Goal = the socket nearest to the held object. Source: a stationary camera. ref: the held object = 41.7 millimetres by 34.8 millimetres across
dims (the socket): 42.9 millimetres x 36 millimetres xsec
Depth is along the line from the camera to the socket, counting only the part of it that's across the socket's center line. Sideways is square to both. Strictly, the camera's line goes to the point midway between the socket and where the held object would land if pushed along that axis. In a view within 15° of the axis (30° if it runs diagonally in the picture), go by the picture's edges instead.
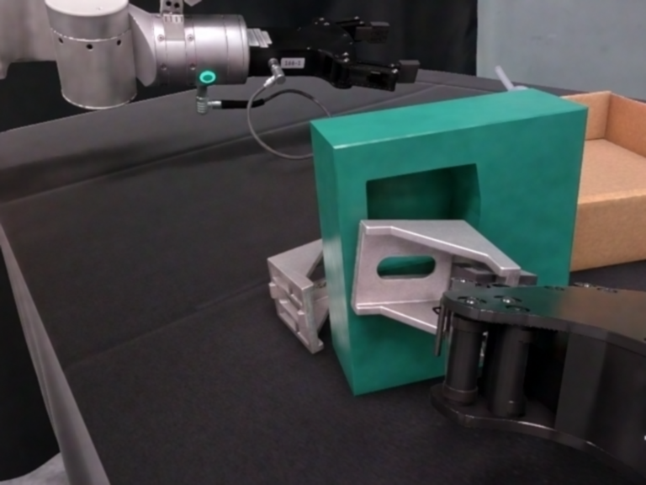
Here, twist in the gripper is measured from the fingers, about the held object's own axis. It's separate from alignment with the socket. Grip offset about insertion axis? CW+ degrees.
-5°

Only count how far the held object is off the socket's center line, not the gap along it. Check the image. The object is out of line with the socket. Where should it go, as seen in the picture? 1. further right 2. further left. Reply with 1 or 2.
1

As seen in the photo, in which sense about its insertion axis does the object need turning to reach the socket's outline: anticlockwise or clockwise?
anticlockwise

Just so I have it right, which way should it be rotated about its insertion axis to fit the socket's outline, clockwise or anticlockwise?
Anticlockwise

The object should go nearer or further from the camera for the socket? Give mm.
Nearer, 8 mm.

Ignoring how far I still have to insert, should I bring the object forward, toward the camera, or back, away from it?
I should bring it forward.
